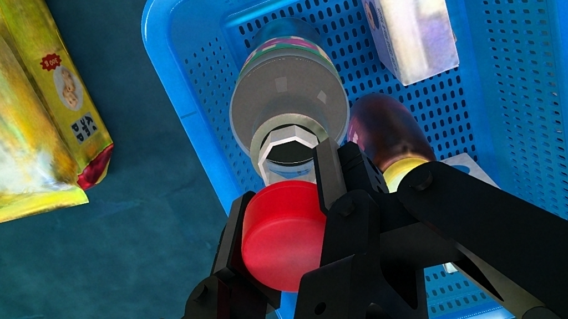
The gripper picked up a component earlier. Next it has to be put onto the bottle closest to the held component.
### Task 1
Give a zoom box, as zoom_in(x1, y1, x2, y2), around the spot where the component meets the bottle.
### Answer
zoom_in(210, 79, 450, 319)
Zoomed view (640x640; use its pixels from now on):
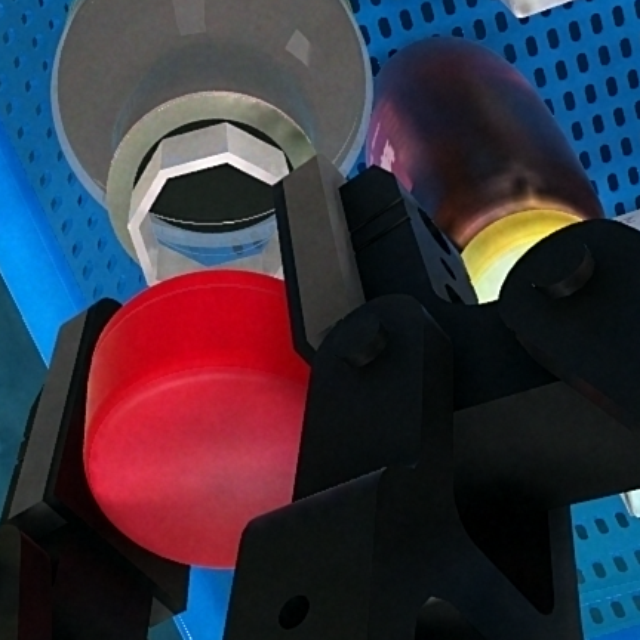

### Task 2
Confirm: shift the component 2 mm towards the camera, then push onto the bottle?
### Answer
No. Tilt the component's tail end 2° right and 6° towards the camera, pivoting on its leading end. Then make that move, and slide it straight on.
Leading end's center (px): [225, 380]
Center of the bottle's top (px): [217, 235]
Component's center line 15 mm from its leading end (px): [223, 471]
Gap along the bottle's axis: 36 mm
